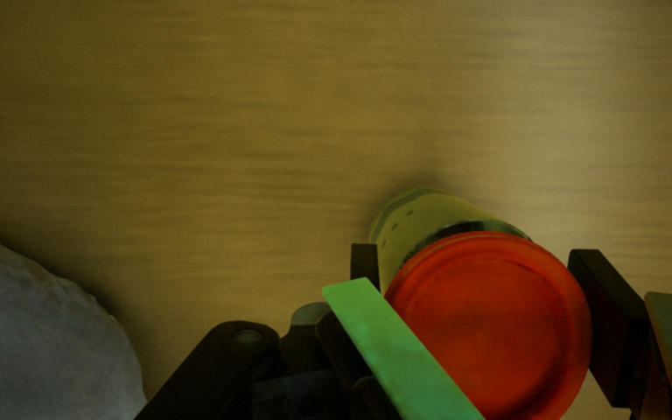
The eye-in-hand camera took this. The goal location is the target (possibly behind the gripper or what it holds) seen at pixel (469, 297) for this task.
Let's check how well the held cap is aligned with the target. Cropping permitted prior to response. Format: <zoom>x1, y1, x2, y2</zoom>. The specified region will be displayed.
<zoom>290, 60, 650, 420</zoom>
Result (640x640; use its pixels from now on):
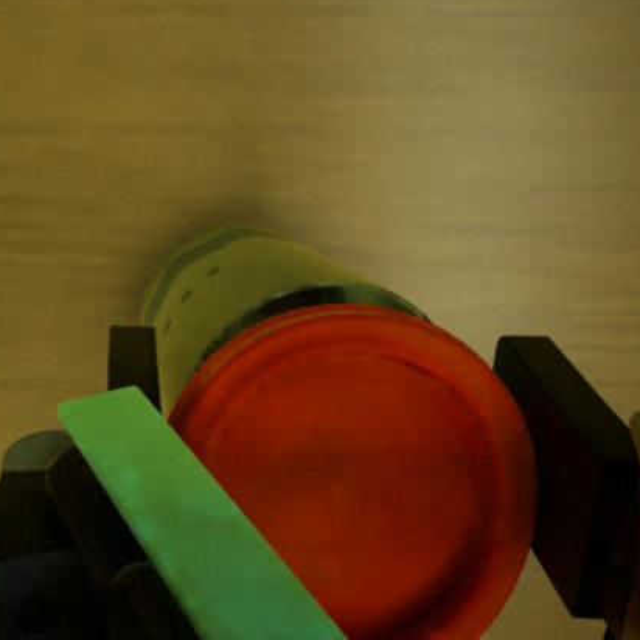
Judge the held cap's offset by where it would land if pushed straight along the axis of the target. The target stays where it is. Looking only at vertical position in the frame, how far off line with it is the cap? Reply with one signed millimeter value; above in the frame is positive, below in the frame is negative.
-1.3 mm
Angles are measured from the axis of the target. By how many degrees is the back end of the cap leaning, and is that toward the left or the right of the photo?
4°, toward the left.
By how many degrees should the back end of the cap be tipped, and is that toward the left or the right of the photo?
4°, toward the right.
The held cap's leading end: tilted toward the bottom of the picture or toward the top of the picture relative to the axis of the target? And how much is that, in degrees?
down, 16 degrees
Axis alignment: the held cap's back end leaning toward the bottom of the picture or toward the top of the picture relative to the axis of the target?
up
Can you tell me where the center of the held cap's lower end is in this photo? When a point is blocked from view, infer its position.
(340,494)
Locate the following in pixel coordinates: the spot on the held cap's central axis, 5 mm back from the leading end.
(349,501)
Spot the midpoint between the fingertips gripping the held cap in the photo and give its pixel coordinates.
(317,382)
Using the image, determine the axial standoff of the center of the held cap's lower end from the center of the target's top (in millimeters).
21.5 mm
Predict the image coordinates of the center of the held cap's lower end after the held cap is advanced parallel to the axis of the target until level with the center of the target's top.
(299,430)
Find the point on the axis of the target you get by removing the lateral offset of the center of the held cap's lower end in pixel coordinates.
(363,485)
